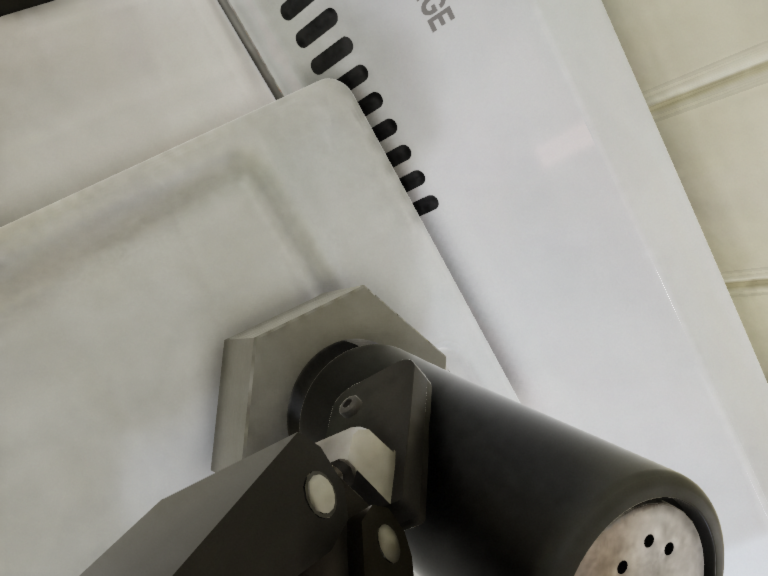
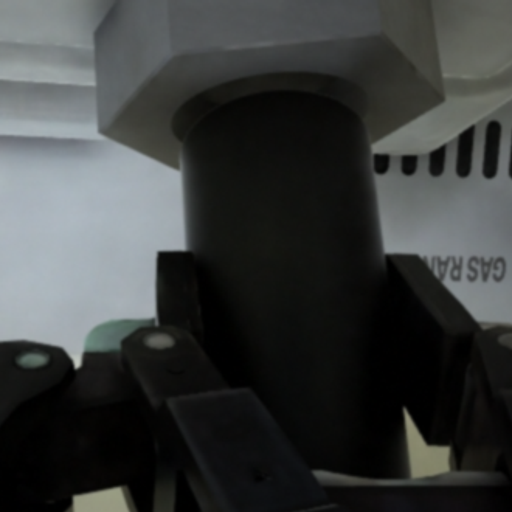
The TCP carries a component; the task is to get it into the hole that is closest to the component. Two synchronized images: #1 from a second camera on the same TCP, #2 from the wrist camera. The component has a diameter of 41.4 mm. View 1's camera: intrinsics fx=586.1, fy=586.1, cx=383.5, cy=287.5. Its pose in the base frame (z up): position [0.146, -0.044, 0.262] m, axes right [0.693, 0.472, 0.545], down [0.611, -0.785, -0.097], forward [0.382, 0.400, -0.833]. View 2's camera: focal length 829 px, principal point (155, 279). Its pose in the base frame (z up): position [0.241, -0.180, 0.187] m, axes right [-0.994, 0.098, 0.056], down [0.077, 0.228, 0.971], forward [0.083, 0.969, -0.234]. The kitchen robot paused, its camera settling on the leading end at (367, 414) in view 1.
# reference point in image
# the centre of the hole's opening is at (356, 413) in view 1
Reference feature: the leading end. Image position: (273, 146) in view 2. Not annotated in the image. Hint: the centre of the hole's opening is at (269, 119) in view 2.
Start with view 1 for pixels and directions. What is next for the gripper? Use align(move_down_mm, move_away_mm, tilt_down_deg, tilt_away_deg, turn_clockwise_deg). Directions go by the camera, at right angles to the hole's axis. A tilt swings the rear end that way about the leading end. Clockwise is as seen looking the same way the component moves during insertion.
align(0.3, 0.2, -13, 4, 0)
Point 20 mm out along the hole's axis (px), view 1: (394, 419)
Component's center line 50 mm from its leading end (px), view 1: (466, 486)
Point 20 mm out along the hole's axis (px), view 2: (277, 204)
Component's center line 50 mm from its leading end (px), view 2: (291, 359)
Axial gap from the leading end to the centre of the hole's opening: 6.5 mm
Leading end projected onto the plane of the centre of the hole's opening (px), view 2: (270, 119)
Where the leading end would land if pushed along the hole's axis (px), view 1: (355, 412)
